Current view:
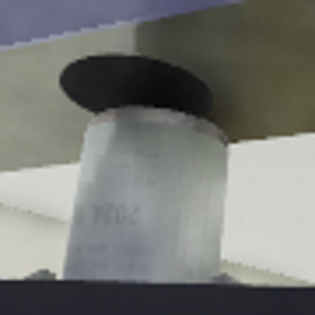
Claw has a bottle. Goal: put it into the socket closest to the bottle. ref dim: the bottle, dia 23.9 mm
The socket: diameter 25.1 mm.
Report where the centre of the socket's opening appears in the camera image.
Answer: [135, 92]
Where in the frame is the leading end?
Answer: [159, 128]
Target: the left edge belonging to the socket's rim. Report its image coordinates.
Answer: [59, 79]
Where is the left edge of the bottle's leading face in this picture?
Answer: [89, 117]
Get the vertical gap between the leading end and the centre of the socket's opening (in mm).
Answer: 1.8 mm
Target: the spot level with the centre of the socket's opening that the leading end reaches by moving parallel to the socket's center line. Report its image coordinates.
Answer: [160, 117]
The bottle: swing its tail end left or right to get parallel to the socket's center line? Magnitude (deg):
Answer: left, 1°
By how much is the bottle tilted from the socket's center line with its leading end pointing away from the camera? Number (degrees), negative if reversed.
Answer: -6
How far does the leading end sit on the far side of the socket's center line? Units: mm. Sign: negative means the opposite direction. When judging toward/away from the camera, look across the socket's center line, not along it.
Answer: 8.1
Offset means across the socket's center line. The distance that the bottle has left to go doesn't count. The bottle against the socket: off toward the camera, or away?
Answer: away
